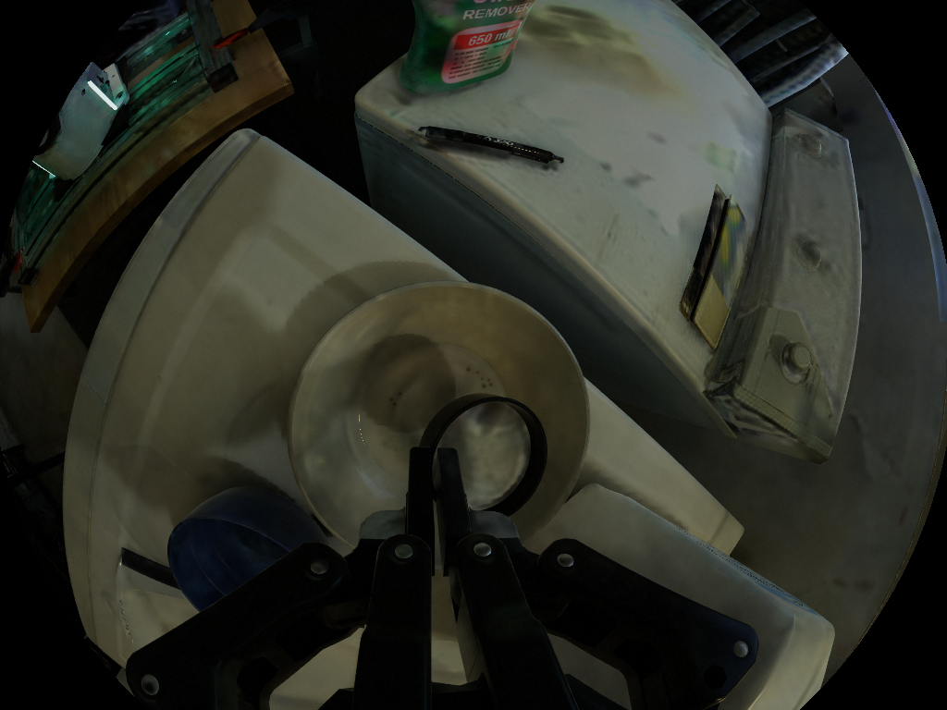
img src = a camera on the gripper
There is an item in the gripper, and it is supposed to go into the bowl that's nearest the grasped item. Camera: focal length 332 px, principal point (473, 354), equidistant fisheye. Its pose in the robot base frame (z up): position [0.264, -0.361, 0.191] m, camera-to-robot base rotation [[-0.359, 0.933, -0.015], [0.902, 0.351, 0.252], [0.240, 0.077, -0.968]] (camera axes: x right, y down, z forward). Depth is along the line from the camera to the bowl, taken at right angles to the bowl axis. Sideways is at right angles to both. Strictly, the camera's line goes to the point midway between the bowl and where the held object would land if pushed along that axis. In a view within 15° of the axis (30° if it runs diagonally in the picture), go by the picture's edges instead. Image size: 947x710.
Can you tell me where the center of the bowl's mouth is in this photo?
(449, 448)
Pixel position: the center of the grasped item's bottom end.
(477, 454)
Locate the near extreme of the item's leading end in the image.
(447, 402)
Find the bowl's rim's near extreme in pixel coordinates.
(368, 306)
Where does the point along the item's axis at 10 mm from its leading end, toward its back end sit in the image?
(489, 462)
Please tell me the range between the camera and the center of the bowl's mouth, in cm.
14.4 cm
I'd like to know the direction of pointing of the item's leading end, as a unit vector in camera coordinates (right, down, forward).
[-0.44, -0.01, 0.90]
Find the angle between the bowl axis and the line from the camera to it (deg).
23°
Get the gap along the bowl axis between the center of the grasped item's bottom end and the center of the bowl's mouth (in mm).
14.0 mm
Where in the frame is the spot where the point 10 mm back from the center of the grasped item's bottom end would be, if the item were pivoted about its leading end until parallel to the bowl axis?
(484, 464)
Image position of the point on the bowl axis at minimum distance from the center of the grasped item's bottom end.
(456, 460)
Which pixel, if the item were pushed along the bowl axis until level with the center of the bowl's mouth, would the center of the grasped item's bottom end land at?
(469, 443)
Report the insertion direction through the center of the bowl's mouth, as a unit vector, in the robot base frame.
[0.00, 0.00, -1.00]
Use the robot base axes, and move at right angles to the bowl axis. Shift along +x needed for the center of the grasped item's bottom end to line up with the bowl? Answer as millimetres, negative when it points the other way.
4.6
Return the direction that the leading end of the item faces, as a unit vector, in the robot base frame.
[0.13, -0.17, -0.98]
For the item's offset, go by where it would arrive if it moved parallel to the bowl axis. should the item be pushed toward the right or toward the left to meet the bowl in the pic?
toward the left
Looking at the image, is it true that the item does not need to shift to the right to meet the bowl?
Yes
